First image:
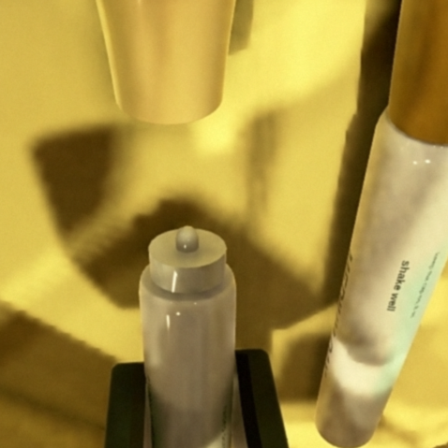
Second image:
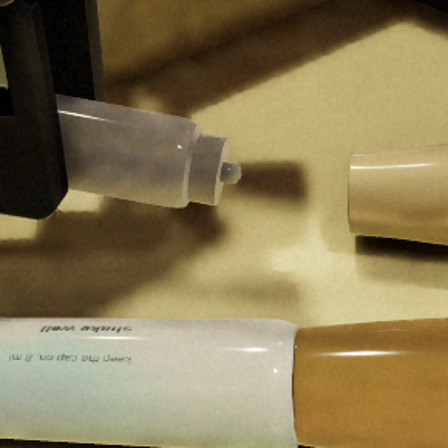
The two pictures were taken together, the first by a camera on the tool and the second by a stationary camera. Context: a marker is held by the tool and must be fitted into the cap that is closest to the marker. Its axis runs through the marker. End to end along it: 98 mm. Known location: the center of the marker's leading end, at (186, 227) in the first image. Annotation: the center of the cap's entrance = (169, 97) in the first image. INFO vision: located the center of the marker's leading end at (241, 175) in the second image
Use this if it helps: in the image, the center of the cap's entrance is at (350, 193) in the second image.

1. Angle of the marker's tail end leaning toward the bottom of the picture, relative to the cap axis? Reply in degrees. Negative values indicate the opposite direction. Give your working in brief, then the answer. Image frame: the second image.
Leading end at (241, 175)
30 mm back along its center line: (80, 145)
If it were straight, that would be at (87, 175)
The difference has a component of 28.7 px toward the top of the picture
At about 5.38 px/mm, that's 28.7 / 5.38 = 5.3 mm
Its tail end leans asin(5.3 / 30) = 10° that way, so its leading end points toward the bottom of the picture
Answer: -10
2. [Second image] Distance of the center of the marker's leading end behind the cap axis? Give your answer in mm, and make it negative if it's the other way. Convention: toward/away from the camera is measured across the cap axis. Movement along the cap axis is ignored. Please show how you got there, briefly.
The second image: leading end at (241, 175), cap at (350, 193)
The first image: leading end at (186, 227), cap at (169, 97)
Let g be the gap along the axis, d the offset away from the second image's camera, and s the offset downward in the second image
s ≈ -3.2 mm
In the second image it looks 19.0 mm out along the axis: 1.0 g - 0.05 d = 19.0
In the first image it looks 2.0 mm across the axis (right is positive): -0.8 d + 0.59 s = 2.0
Solving: g = 18.8 mm, d = -4.9 mm
Answer: -4.9
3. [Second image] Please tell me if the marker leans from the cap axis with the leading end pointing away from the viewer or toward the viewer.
Away
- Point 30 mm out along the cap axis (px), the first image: (174, 255)
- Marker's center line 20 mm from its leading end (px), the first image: (189, 327)
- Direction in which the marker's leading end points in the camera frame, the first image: [-0.01, -0.81, -0.58]
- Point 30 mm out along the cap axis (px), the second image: (189, 192)
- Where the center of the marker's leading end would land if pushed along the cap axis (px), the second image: (348, 175)
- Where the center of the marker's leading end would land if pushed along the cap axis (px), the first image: (185, 117)
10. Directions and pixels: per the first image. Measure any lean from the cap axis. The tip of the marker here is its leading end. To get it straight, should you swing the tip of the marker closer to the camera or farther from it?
closer
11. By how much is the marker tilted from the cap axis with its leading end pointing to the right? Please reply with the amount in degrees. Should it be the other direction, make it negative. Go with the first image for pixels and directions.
0
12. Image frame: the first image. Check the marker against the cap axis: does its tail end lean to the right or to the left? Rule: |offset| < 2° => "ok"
ok
